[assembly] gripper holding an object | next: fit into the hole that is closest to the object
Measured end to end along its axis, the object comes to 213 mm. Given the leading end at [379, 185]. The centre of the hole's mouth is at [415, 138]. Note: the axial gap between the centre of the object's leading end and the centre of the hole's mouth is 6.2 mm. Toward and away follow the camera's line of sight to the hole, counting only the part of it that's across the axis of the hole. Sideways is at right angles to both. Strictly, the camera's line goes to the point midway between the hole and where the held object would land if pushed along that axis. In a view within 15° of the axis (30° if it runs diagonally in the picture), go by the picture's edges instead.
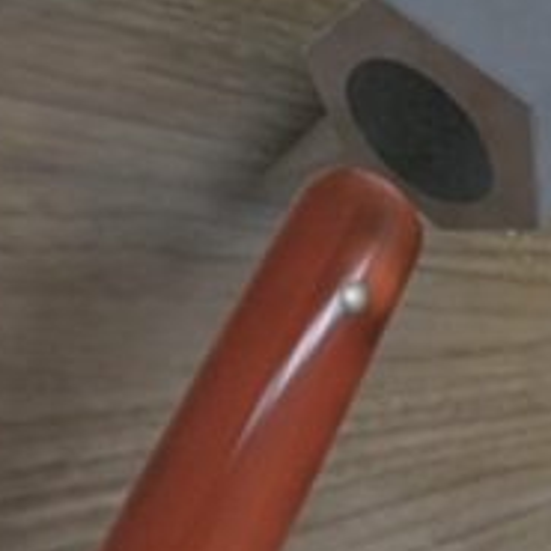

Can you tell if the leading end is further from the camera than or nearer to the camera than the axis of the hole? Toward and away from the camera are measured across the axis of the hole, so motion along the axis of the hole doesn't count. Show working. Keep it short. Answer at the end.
Leading end at [379, 185], hole at [415, 138]
Gap along the axis ≈ 6.2 mm
Pushed straight in, it lands at [411, 149]
Its miss has a component of 11.2 px further from the camera
Scale that way ≈ 4.63 px/mm
Offset = 11.2 / 4.63 = 2.4 mm
So: Further

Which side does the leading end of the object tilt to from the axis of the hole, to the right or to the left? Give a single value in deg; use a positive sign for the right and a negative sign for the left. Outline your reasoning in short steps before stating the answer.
Leading end at [379, 185]
30 mm back along its center line: [243, 451]
If it were straight, that would be at [177, 407]
The difference has a component of 77.9 px to the right
At about 11.07 px/mm, that's 77.9 / 11.07 = 7.0 mm
Its rear end leans asin(7.0 / 30) = 13° that way, so its leading end points to the left
So: -13

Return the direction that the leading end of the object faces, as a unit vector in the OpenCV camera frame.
[0.40, -0.83, 0.38]

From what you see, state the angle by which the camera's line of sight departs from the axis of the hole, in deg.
58

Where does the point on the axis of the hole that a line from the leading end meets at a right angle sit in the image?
[382, 174]
